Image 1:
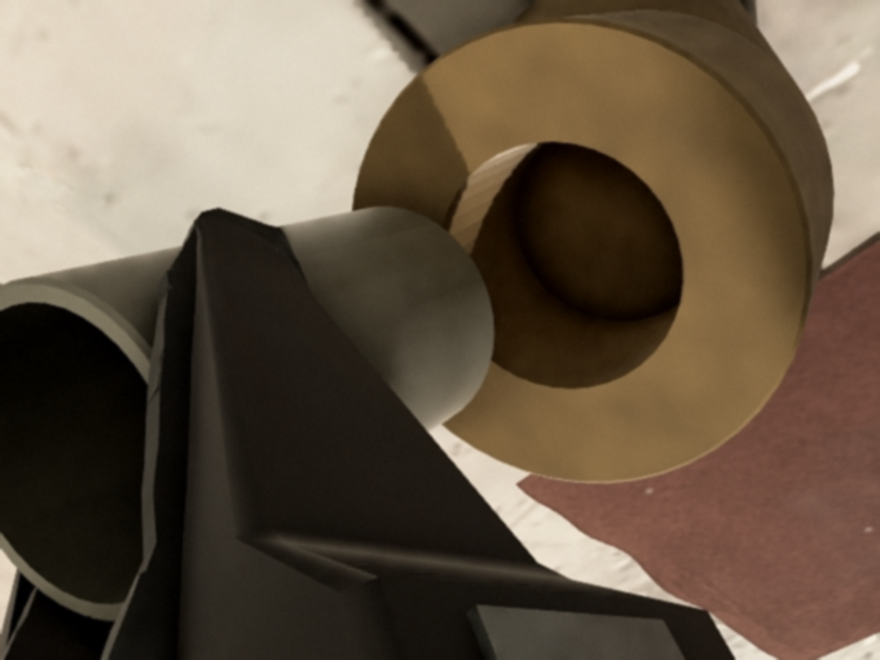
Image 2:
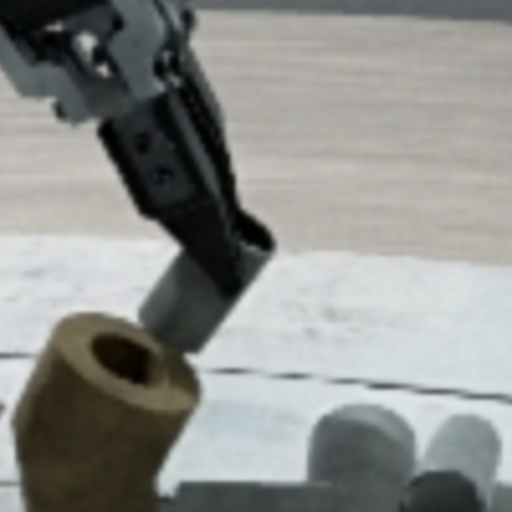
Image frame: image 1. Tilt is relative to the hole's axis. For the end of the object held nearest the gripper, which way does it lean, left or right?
left

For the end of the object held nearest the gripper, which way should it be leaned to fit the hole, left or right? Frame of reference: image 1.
right

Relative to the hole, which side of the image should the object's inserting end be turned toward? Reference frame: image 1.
Left

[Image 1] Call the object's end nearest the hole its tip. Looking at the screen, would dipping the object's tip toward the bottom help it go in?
No

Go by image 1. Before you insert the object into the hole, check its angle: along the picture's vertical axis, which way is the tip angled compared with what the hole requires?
Down

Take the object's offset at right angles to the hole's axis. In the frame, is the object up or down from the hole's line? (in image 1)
It's down from the line in the frame.

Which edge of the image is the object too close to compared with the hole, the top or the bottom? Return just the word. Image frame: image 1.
bottom

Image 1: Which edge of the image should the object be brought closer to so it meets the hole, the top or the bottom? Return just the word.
top

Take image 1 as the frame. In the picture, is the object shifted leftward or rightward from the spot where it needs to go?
It's shifted leftward.
